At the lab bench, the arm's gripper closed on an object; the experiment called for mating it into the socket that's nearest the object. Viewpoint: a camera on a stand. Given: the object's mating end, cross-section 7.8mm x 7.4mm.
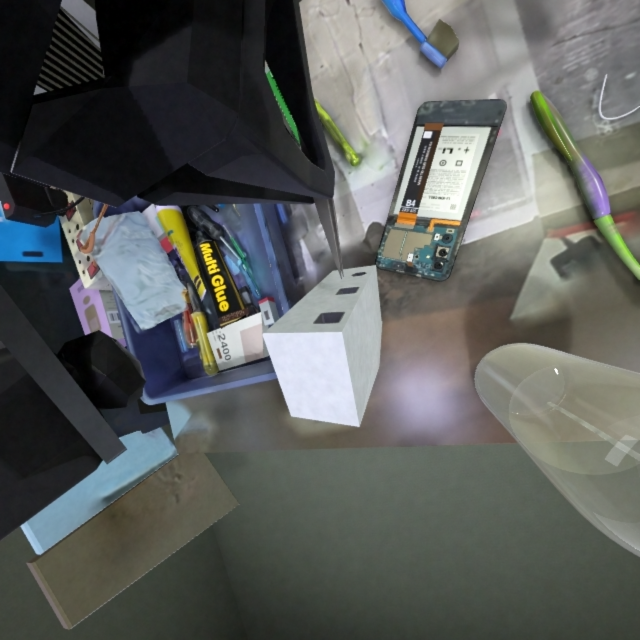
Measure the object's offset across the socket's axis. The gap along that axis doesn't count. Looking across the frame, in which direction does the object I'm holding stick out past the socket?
To the left.
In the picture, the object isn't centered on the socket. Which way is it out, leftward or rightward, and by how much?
Leftward, 2.1 mm
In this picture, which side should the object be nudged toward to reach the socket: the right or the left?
It should be nudged toward the right.
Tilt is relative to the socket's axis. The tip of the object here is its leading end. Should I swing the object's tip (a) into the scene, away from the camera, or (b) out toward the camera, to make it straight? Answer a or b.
b
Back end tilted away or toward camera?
toward
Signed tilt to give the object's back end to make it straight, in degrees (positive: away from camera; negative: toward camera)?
+10°
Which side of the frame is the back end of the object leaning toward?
Left
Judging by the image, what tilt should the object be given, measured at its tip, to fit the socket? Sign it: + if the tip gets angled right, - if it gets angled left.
-4°
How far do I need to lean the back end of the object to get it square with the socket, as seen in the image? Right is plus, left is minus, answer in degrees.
4°
